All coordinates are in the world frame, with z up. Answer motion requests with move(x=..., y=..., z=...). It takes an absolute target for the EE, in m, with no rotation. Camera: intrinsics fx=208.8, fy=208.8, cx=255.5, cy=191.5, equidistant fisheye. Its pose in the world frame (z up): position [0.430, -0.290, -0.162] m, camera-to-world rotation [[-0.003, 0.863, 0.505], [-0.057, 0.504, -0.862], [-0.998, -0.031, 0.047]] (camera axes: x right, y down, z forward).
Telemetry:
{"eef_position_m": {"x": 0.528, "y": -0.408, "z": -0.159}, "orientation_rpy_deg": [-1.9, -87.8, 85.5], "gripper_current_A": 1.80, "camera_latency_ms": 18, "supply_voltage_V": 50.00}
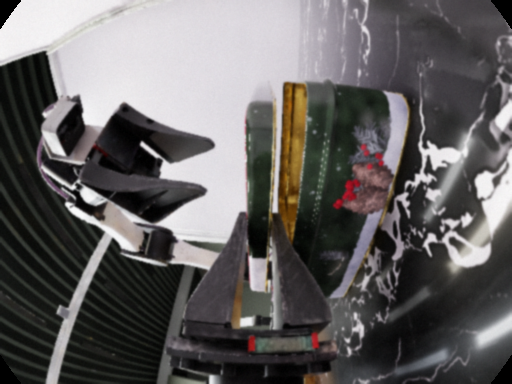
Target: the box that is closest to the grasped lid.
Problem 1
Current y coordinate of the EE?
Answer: -0.408 m
